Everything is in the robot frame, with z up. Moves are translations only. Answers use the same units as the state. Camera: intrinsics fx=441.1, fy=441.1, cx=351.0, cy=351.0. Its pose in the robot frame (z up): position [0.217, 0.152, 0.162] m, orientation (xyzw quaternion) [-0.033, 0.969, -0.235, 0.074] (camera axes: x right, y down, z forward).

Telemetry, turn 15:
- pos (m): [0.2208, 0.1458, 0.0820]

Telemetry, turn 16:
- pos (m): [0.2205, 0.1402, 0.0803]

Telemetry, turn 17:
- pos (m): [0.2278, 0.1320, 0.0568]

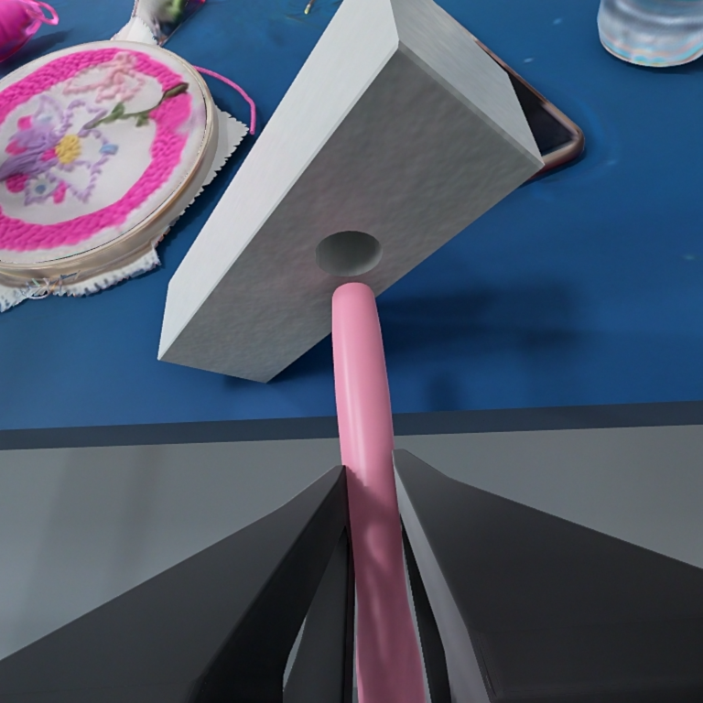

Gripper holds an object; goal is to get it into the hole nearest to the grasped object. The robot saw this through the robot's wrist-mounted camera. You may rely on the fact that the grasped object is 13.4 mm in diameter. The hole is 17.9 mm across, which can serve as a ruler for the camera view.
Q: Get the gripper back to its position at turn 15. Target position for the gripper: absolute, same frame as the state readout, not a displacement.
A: [0.2208, 0.1458, 0.0820]
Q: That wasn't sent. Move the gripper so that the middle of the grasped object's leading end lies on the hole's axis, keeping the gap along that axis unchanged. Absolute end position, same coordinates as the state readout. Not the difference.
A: [0.2272, 0.1319, 0.0681]
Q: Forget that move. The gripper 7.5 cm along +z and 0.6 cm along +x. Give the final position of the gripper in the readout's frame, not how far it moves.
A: [0.2338, 0.1320, 0.1318]
